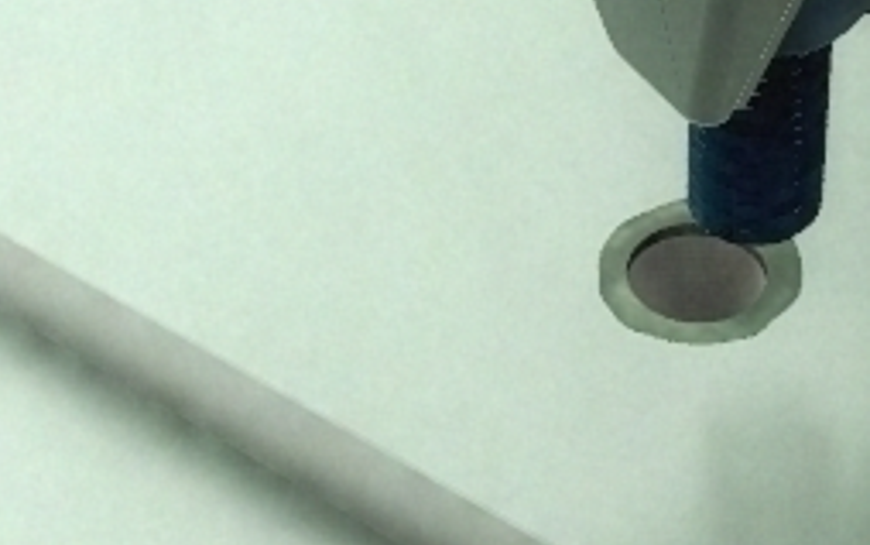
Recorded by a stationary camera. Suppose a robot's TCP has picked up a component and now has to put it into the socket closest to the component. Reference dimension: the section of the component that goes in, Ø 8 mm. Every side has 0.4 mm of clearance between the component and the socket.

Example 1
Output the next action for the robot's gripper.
Tilt the component's back end 4° to the far side, pivoting on its leading end. Move the component 3.6 mm left and 6.7 mm to the far side. Then push it straight in.
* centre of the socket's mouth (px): (696, 273)
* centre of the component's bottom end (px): (754, 199)
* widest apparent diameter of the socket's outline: 140 px
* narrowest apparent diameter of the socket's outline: 99 px
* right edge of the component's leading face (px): (823, 201)
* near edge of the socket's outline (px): (696, 324)
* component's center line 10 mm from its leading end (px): (758, 94)
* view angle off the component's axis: 39°
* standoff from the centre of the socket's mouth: 14.3 mm
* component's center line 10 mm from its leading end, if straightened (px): (754, 85)
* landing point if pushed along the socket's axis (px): (754, 351)
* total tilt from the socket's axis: 4°
